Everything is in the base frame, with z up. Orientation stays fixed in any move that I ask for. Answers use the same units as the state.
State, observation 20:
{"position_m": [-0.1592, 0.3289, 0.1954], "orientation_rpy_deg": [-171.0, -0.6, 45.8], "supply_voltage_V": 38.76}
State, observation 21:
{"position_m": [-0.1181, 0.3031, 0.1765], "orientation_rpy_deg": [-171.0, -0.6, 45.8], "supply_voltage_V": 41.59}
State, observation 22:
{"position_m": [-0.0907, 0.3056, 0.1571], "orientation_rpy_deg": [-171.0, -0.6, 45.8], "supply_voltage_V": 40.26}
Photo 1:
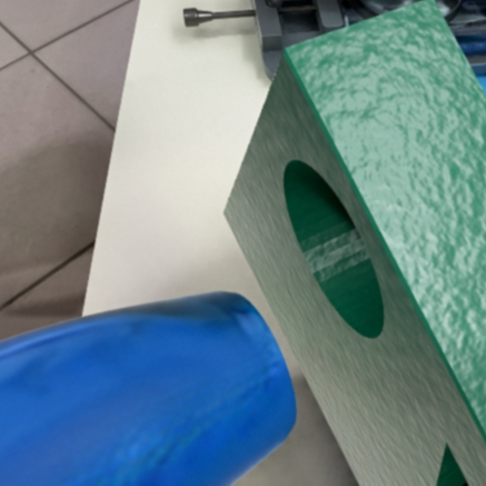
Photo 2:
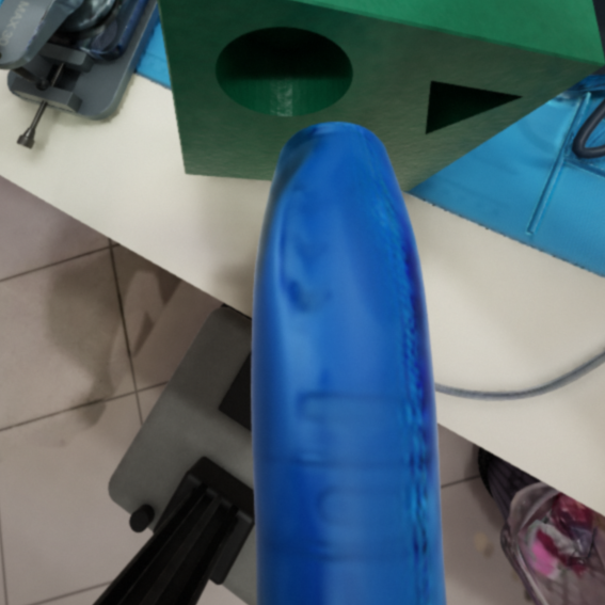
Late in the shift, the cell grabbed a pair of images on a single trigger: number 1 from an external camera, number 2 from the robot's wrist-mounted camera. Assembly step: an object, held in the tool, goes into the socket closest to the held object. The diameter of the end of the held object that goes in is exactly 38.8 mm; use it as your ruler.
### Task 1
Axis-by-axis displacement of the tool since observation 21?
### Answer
[0.0274, 0.0025, -0.0194]

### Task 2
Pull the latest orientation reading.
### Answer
[-171.0, -0.6, 45.8]
